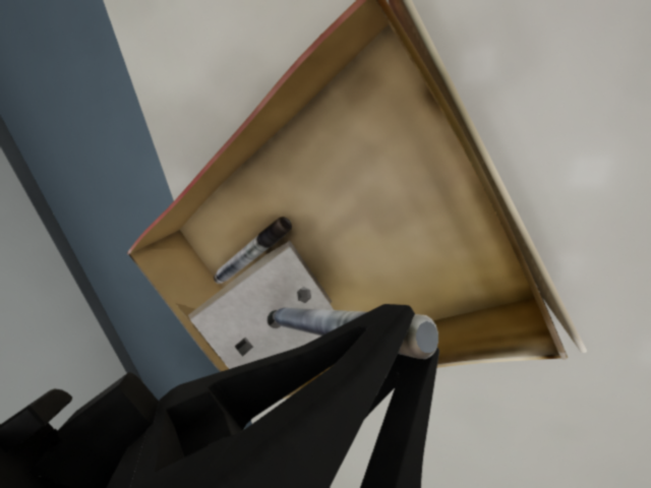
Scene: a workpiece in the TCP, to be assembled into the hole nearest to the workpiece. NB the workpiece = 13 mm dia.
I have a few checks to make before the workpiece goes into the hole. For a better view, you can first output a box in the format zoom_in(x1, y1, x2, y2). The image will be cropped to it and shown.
zoom_in(230, 260, 340, 370)
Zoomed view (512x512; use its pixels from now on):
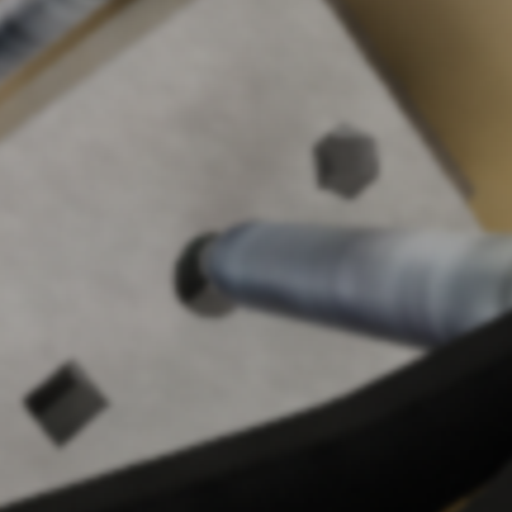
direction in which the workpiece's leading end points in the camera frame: [-0.46, 0.17, 0.87]
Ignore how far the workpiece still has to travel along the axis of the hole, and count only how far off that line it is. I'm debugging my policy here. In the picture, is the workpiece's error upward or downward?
Upward
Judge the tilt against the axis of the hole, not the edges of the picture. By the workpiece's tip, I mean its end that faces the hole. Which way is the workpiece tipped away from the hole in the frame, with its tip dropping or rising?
dropping
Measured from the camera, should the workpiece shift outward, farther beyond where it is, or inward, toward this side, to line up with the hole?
Outward
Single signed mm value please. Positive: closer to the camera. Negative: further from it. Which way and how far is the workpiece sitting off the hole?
3
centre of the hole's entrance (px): (214, 274)
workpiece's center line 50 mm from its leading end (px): (338, 276)
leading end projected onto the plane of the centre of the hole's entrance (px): (204, 256)
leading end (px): (219, 259)
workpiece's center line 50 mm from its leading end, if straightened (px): (336, 287)
